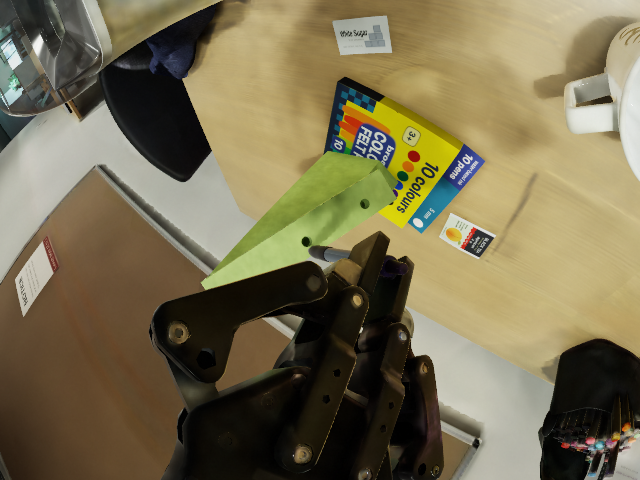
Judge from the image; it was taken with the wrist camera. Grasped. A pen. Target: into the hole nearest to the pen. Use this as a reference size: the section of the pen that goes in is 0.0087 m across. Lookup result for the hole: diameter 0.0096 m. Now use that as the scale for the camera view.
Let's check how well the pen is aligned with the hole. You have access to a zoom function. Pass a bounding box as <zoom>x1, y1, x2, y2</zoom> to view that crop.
<zoom>260, 190, 360, 290</zoom>
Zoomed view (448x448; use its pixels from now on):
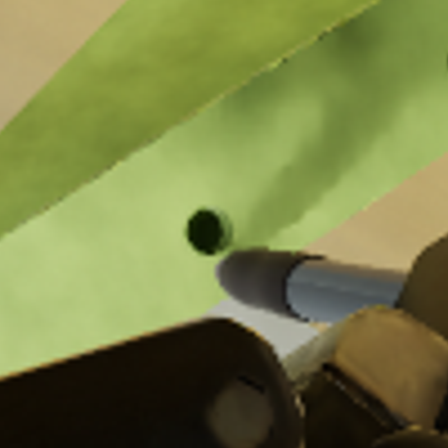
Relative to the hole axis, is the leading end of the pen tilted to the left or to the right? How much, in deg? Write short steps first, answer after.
Leading end at (222, 271)
50 mm back along its center line: (310, 289)
If it were straight, that would be at (277, 284)
The difference has a component of 33.3 px to the right
At about 6.15 px/mm, that's 33.3 / 6.15 = 5.4 mm
Its tail end leans asin(5.4 / 50) = 6° that way, so its leading end points to the left
=> Left, 6°
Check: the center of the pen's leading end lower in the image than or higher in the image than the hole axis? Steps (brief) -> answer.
Leading end at (222, 271), hole at (209, 231)
Gap along the axis ≈ 2.4 mm
Pushed straight in, it lands at (220, 270)
Its miss has a component of 39.3 px toward the bottom of the picture
Scale that way ≈ 5.06 px/mm
Offset = 39.3 / 5.06 = 7.8 mm
=> Lower
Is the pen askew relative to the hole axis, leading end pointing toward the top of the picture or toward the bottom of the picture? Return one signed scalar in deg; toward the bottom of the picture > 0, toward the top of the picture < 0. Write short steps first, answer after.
Leading end at (222, 271)
50 mm back along its center line: (310, 289)
If it were straight, that would be at (277, 284)
The difference has a component of 5.4 px toward the bottom of the picture
At about 6.3 px/mm, that's 5.4 / 6.3 = 0.9 mm
Its tail end leans asin(0.9 / 50) = 1° that way, so its leading end points toward the top of the picture
=> -1
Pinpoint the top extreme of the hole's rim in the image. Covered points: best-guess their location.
(209, 206)
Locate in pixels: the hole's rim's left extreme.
(185, 231)
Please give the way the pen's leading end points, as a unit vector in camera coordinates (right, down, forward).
[-0.31, -0.02, 0.95]
